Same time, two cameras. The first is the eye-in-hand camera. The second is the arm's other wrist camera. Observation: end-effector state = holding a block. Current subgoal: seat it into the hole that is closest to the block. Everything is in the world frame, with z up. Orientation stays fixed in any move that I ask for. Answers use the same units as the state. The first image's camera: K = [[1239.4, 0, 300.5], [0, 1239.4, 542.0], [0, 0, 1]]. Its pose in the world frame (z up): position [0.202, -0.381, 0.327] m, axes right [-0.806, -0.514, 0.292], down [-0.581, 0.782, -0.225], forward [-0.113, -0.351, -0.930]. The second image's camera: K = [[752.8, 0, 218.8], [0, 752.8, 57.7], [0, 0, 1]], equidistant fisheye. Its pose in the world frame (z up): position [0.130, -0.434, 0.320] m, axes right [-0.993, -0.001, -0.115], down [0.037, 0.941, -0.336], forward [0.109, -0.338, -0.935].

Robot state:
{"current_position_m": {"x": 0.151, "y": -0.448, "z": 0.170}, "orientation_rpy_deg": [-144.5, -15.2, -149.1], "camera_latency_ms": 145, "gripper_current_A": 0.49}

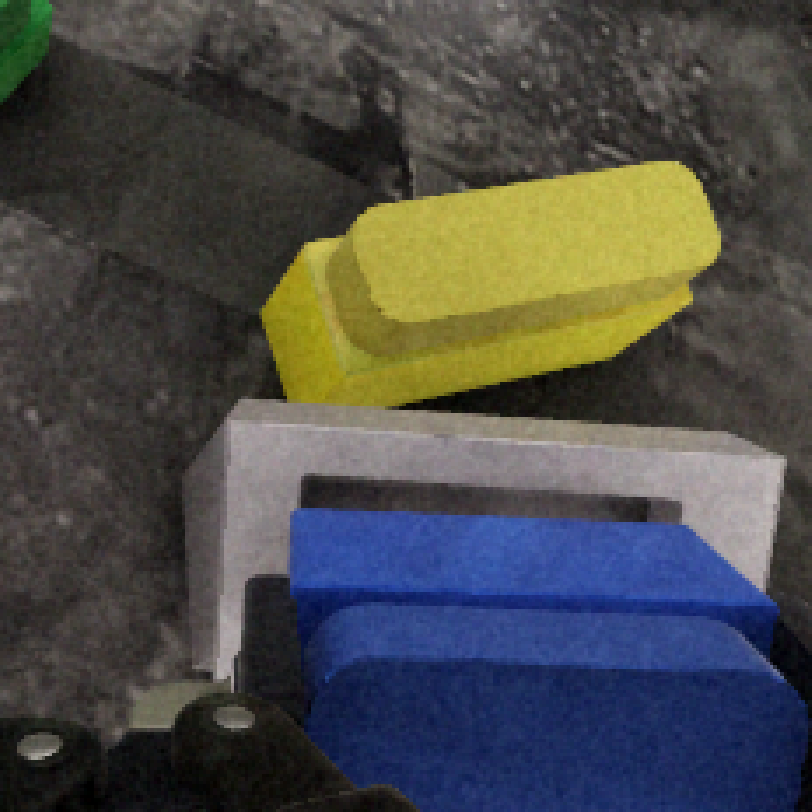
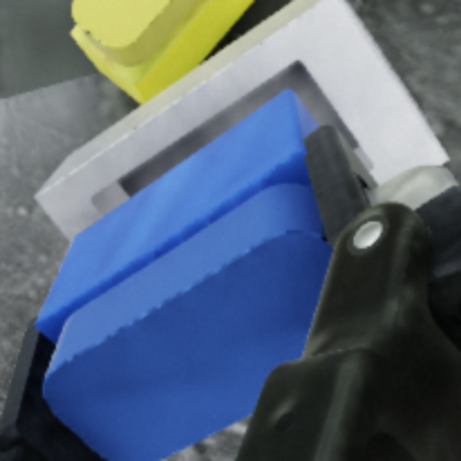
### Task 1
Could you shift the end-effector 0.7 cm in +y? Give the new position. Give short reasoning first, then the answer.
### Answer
Now at {"x": 0.151, "y": -0.448, "z": 0.170}
Move by {"x": 0.000, "y": 0.007, "z": 0.000}
x: 0.151 + 0.000 = 0.151
y: -0.448 + 0.007 = -0.441
z: 0.170 + 0.000 = 0.170
Answer: {"x": 0.151, "y": -0.441, "z": 0.170}

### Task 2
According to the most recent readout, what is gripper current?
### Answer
0.49 A
